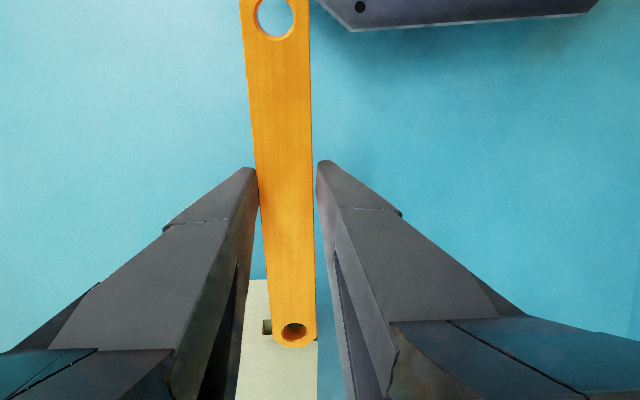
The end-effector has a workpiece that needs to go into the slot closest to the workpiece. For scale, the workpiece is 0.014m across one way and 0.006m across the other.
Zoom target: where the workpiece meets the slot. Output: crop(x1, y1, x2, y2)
crop(230, 200, 430, 400)
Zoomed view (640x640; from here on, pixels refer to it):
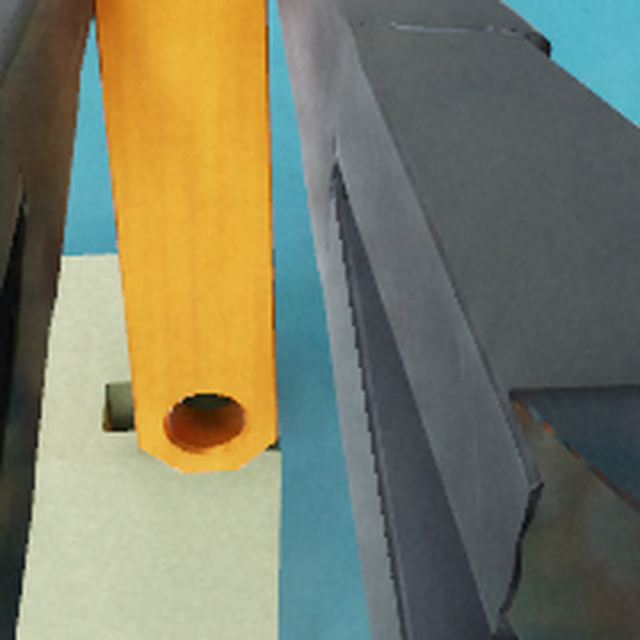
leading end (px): (210, 449)
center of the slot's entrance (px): (171, 404)
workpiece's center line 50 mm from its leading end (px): (184, 34)
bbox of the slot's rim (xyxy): [101, 377, 238, 432]
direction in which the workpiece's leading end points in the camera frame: [0.01, 0.88, 0.48]
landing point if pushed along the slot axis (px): (210, 462)
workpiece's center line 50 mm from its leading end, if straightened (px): (197, 59)
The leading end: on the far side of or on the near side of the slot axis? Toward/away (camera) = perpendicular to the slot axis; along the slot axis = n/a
near side
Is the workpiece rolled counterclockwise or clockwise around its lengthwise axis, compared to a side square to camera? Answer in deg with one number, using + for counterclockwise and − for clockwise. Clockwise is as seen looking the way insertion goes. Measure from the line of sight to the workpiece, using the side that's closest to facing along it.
-3
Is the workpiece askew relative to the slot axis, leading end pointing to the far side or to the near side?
near side
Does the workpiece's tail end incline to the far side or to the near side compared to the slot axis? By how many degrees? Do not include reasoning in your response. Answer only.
far side, 4°
